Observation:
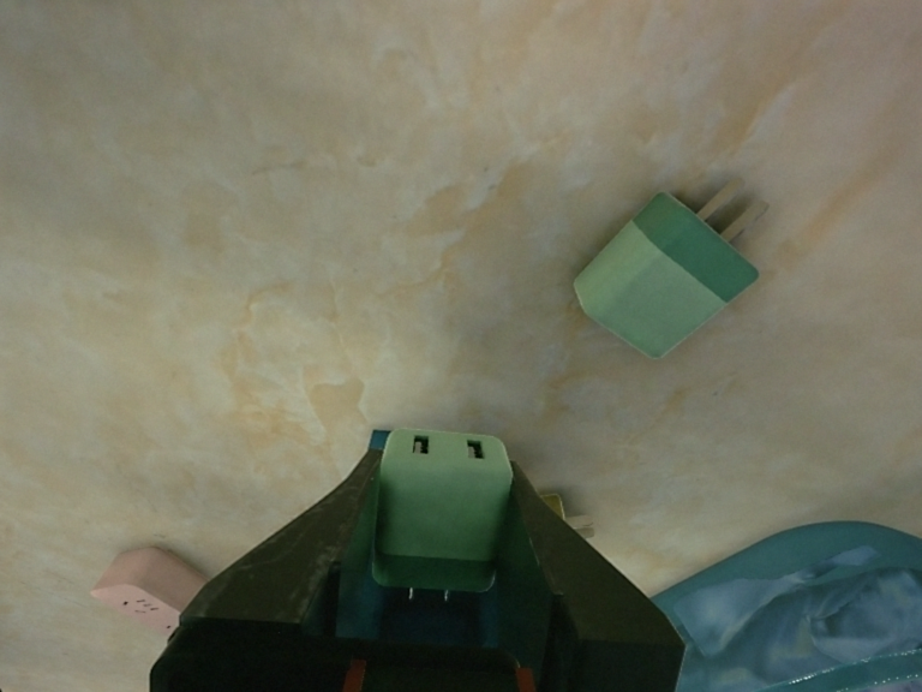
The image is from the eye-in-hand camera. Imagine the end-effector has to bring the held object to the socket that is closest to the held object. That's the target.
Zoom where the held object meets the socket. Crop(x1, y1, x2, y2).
crop(250, 322, 620, 692)
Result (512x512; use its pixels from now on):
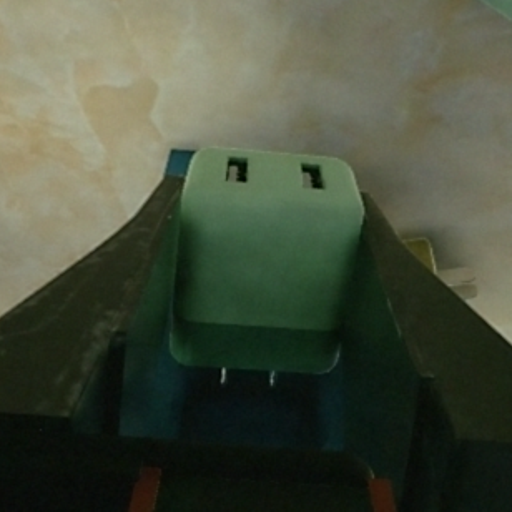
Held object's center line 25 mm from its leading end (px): (258, 303)
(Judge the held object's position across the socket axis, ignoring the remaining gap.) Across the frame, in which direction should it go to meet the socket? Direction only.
right
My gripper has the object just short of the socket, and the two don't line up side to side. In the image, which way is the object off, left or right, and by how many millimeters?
Left, 2 mm
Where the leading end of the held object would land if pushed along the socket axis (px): (246, 394)
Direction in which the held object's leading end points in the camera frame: [-0.12, 0.96, 0.24]
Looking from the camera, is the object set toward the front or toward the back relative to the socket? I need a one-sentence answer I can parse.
It is set toward the front.
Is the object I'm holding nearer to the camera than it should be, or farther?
It's nearer than it should be.
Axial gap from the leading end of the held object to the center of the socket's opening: 7 mm
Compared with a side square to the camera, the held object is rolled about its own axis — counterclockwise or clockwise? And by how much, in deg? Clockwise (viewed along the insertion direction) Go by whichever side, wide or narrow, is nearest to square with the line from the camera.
4.7° counterclockwise
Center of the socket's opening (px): (253, 388)
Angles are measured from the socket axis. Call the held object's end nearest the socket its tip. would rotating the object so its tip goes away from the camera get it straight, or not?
yes
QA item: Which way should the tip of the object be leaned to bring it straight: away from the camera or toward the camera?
The tip should be leaned 21.4° away from the camera.
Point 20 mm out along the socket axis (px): (257, 352)
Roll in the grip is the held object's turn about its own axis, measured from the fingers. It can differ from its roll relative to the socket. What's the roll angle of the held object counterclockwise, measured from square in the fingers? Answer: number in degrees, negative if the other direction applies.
0.9
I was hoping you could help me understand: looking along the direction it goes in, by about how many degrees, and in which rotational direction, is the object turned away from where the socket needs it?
2.3° counterclockwise
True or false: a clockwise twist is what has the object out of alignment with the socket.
False
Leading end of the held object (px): (247, 383)
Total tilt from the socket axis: 21.5°
